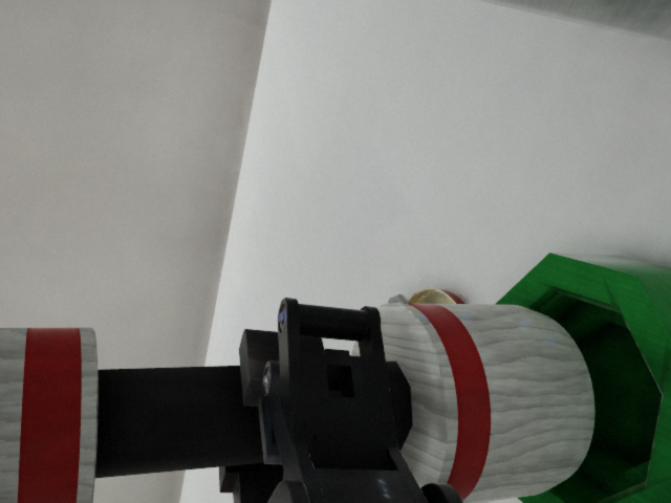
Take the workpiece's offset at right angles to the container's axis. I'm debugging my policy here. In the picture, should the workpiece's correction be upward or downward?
Downward

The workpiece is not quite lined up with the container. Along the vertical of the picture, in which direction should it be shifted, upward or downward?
Downward

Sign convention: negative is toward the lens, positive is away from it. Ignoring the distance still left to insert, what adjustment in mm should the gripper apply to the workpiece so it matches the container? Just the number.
-8.5

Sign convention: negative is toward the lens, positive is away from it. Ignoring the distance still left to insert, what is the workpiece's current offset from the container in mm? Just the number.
8.5

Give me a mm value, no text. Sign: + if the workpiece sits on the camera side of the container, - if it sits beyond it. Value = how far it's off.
-8.5
